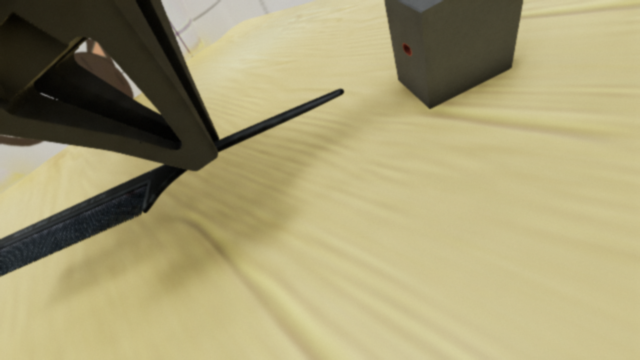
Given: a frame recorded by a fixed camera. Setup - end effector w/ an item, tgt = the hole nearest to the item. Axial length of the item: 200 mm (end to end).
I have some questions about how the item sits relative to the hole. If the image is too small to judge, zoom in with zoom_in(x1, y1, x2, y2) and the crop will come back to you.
zoom_in(250, 0, 450, 200)
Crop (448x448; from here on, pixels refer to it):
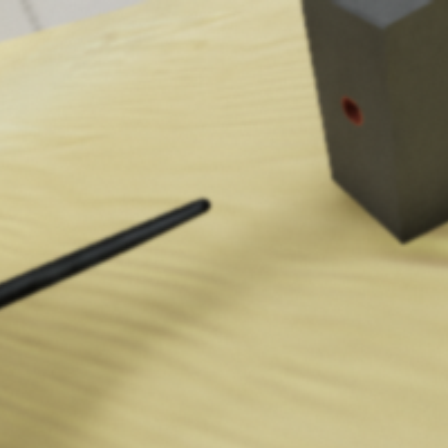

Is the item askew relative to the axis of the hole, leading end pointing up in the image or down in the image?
Down

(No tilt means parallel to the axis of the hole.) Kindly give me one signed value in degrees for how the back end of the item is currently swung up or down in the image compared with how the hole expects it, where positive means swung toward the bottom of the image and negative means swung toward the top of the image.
-4°

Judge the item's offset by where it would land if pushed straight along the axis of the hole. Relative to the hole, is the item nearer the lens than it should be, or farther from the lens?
Nearer

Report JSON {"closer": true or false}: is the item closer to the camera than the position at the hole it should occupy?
{"closer": true}

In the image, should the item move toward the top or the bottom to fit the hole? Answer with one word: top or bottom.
top
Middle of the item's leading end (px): (209, 202)
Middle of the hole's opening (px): (351, 111)
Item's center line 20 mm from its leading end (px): (120, 241)
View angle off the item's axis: 83°
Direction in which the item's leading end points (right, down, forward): [0.92, -0.38, -0.08]
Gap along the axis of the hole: 34.5 mm
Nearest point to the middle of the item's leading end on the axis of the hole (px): (201, 190)
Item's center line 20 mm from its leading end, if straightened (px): (123, 247)
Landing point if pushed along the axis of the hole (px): (363, 121)
